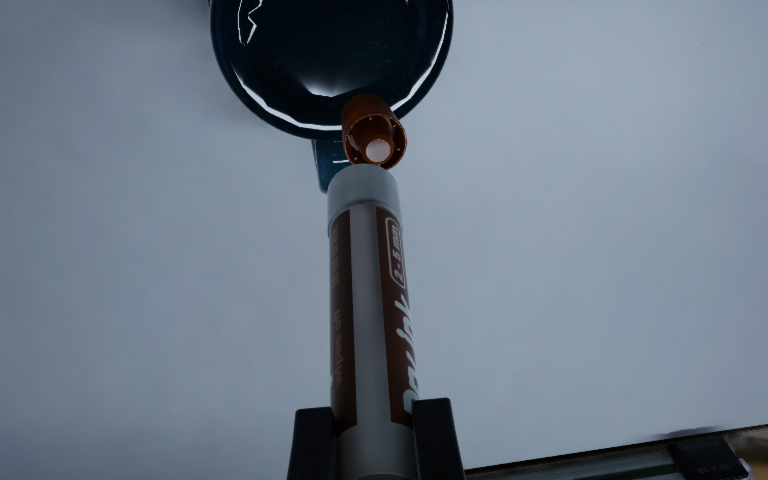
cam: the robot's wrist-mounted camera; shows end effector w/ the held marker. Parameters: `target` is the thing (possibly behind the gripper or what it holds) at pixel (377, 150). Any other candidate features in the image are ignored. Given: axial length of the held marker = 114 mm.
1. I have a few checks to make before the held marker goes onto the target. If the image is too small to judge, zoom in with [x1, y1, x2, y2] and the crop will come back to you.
[270, 120, 450, 300]
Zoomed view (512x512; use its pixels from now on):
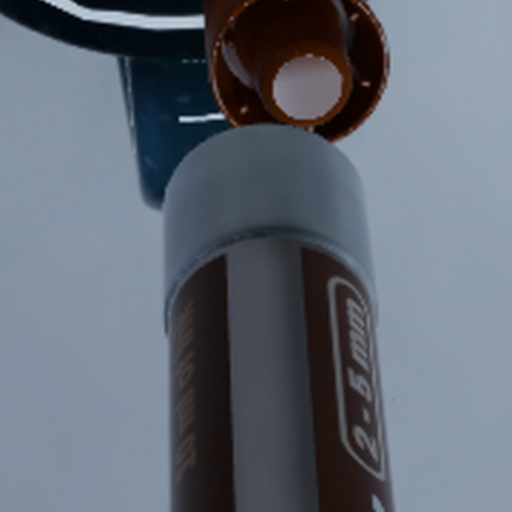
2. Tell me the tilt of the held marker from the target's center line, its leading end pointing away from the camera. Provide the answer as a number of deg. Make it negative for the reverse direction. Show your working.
Leading end at (265, 206)
30 mm back along its center line: (277, 427)
If it were straight, that would be at (308, 363)
The difference has a component of 56.2 px away from the camera
At about 11.13 px/mm, that's 56.2 / 11.13 = 5.0 mm
Its rear end leans asin(5.0 / 30) = 10° that way, so its leading end points towards the camera
Final answer: -10
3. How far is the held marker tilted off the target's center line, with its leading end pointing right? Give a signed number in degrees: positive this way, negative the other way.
+7
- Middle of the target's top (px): (307, 88)
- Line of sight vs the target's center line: 23°
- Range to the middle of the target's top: 25.6 cm
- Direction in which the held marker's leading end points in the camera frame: [-0.05, -0.62, 0.78]
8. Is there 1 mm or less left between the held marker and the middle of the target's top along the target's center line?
No
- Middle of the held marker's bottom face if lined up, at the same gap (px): (343, 193)
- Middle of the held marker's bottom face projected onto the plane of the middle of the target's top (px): (235, 100)
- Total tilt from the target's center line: 12°
